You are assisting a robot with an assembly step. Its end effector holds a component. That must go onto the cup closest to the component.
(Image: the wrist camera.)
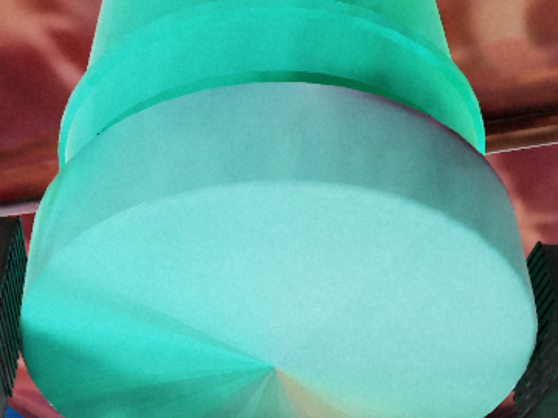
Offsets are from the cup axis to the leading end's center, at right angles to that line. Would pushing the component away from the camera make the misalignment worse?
No
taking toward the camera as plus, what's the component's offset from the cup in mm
+0.6 mm
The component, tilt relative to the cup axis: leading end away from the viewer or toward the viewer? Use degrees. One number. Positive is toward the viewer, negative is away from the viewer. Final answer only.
-5
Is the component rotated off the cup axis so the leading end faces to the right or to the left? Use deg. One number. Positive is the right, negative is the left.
-1
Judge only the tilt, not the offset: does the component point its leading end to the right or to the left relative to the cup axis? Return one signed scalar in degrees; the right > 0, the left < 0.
-1
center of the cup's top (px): [269, 224]
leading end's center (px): [271, 273]
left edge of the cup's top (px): [66, 228]
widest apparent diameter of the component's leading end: 485 px
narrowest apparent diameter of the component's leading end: 317 px
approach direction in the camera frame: [0.02, -0.79, 0.61]
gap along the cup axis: 9.1 mm
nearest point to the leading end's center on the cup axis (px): [270, 276]
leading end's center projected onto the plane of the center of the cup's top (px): [270, 222]
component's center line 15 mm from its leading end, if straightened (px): [273, 369]
